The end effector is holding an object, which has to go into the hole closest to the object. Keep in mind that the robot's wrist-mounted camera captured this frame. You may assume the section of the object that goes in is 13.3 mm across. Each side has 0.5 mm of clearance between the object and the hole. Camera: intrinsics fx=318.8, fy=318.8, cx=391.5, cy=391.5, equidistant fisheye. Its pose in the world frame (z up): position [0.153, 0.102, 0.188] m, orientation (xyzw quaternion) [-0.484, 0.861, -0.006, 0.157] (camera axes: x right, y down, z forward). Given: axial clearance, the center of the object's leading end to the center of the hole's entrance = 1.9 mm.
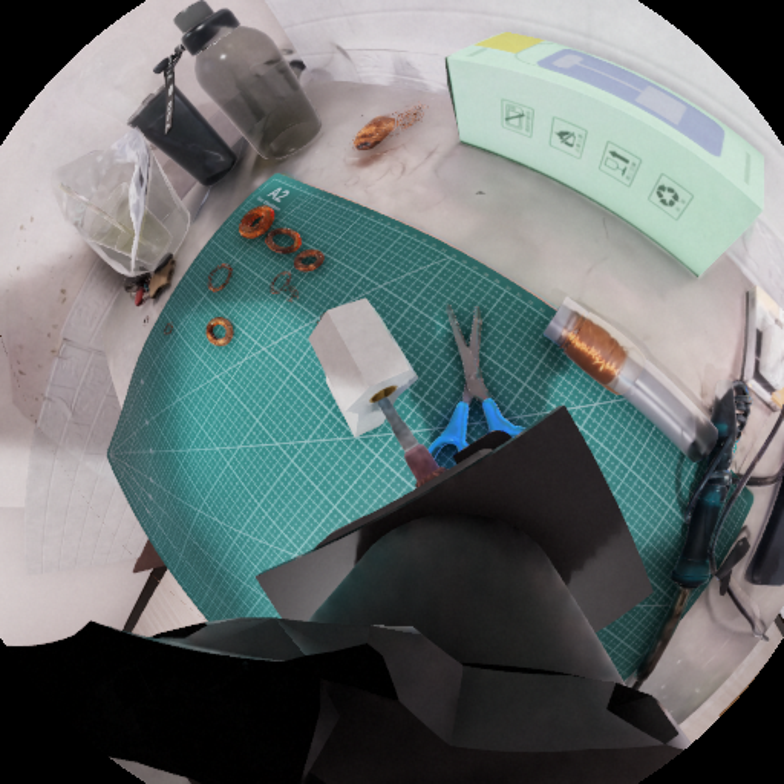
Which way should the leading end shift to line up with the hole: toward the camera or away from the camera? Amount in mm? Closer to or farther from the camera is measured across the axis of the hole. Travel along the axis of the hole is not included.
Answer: Hard to tell from this view: somewhere between 5 mm toward and 7 mm away. I'd look again from closer, or from another side.
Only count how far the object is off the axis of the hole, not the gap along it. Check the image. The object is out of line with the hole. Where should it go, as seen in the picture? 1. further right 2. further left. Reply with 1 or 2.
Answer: 1
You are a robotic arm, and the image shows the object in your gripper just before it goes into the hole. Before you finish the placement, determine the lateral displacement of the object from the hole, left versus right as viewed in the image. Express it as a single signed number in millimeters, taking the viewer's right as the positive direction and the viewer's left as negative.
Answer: -2 mm
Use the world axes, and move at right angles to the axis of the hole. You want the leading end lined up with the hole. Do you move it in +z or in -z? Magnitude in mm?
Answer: Unclear from this view: somewhere between 9 mm -z and 2 mm +z. I'd look again from closer, or from another side.
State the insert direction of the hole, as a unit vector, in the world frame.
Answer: [1.00, 0.00, 0.00]
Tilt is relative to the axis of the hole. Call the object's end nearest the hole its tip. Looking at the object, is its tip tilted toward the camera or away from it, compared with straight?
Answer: toward
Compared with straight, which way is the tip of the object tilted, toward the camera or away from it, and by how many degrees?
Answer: Toward the camera, 7°
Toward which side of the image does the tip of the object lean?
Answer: Left
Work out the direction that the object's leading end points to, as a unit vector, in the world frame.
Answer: [0.99, 0.01, 0.13]
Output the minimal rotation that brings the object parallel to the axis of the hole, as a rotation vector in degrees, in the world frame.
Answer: [0, 8, -1]
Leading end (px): (381, 399)
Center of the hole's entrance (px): (383, 394)
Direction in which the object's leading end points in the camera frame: [-0.52, -0.84, 0.15]
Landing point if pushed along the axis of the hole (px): (380, 396)
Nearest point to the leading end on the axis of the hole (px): (385, 397)
